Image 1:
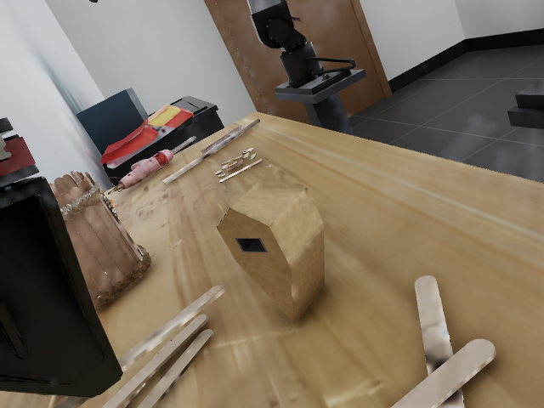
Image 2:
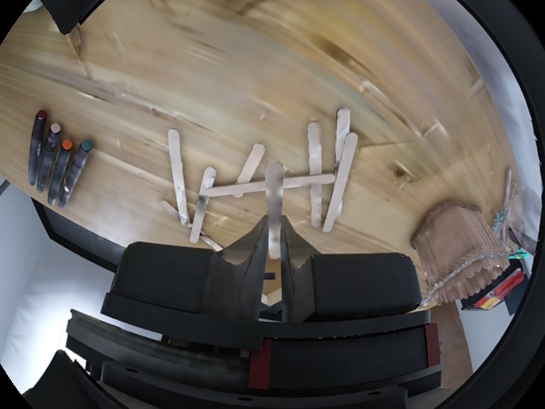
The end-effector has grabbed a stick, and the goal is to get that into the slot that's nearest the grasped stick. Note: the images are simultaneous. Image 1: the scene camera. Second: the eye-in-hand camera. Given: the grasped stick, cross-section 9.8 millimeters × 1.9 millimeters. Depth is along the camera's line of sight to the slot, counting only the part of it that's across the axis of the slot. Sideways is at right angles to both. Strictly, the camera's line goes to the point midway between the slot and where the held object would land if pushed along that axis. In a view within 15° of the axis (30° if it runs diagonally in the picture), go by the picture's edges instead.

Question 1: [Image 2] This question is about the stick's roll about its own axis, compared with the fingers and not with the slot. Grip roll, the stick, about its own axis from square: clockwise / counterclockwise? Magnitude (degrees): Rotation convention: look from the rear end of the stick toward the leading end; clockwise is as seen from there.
counterclockwise, 8°
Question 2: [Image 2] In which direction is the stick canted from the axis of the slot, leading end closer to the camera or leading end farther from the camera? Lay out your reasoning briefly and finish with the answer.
Leading end at [274, 258]
50 mm back along its center line: [274, 229]
If it were straight, that would be at [269, 223]
The difference has a component of 6.8 px closer to the camera
At about 1.02 px/mm, that's 6.8 / 1.02 = 6.7 mm
Its rear end leans asin(6.7 / 50) = 8° that way, so its leading end points farther from the camera
=> farther
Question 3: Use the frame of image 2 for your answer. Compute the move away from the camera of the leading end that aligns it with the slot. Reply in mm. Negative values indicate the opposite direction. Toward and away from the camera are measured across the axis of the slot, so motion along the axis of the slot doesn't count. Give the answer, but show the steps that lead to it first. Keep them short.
Image 2: leading end at [274, 258], slot at [266, 276]
Image 1: leading end at [224, 285], slot at [251, 245]
Let g be the gap along the axis, d the offset away from image 2's camera, and s the offset to the right in image 2
s ≈ 10.5 mm
In image 2 it looks 14.5 mm out along the axis: 0.47 g + 0.88 d - 0.05 s = 14.5
In image 1 it looks 21.4 mm out along the axis: 0.85 g + 0.17 d + 0.51 s = 21.4
Solving: g = 17.3 mm, d = 7.8 mm
=> -7.8
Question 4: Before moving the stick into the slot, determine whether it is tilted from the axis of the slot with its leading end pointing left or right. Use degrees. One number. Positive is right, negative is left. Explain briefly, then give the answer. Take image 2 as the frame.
Leading end at [274, 258]
50 mm back along its center line: [274, 229]
If it were straight, that would be at [269, 223]
The difference has a component of 3.8 px right
At about 1.34 px/mm, that's 3.8 / 1.34 = 2.8 mm
Its rear end leans asin(2.8 / 50) = 3° that way, so its leading end points left
=> -3
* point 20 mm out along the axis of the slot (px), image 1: [223, 273]
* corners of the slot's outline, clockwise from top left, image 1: [236, 238], [258, 238], [265, 251], [243, 251]
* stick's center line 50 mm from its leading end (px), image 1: [129, 358]
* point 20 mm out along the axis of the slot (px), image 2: [264, 266]
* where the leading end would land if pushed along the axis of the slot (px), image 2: [276, 267]
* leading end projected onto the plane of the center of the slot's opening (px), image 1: [247, 260]
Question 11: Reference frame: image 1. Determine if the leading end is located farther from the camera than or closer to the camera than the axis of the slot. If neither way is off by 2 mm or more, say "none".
farther
